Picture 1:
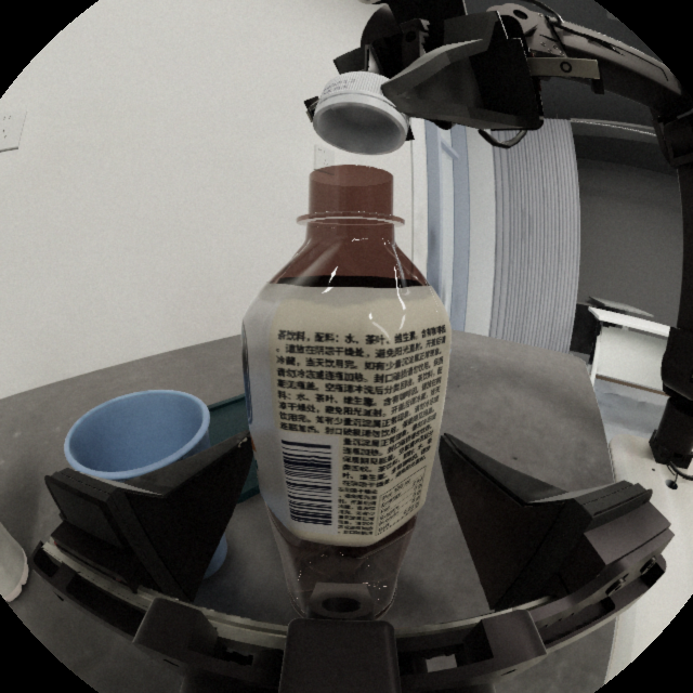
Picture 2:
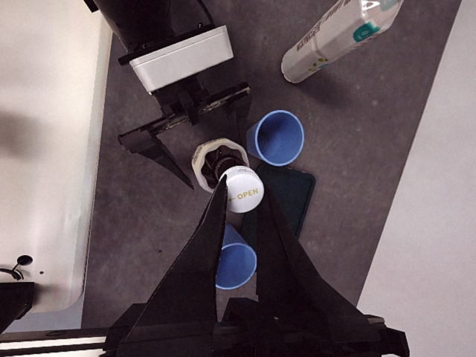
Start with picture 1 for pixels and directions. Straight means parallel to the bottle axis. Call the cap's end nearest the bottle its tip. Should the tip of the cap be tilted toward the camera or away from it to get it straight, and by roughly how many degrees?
Away from the camera, 11°

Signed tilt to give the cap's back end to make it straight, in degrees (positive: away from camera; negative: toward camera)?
-11°

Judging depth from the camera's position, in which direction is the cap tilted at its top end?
Away from the camera's position

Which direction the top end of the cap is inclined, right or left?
It is inclined to the right.

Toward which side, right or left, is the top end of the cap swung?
right

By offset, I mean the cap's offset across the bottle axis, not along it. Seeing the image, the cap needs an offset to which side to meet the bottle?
The left

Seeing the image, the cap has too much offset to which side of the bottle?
The right

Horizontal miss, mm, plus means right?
1.9 mm

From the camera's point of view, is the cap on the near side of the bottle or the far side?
The far side.

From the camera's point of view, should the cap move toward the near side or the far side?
Toward the near side.

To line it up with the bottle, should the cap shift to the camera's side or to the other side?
the camera's side
